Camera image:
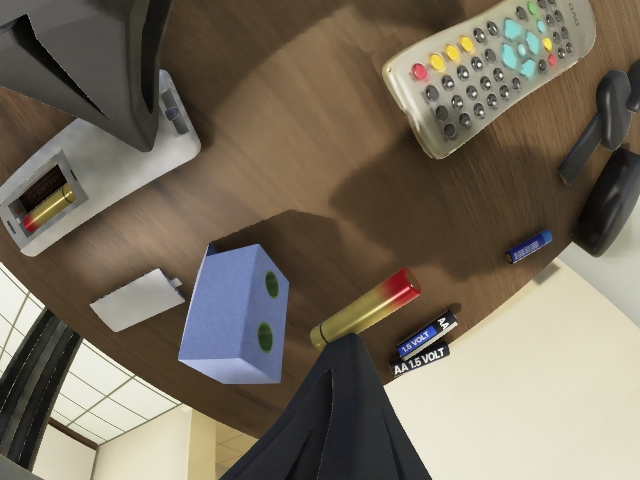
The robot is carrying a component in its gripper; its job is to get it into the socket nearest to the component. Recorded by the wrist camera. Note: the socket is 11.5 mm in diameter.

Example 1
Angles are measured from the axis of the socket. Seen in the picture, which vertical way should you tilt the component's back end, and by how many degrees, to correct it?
Down, 19°
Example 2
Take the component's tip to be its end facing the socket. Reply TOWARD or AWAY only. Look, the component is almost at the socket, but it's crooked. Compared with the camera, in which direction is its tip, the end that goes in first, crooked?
AWAY
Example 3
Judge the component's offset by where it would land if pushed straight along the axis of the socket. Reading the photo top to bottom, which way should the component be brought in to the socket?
Toward the top
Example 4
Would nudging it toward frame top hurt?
No
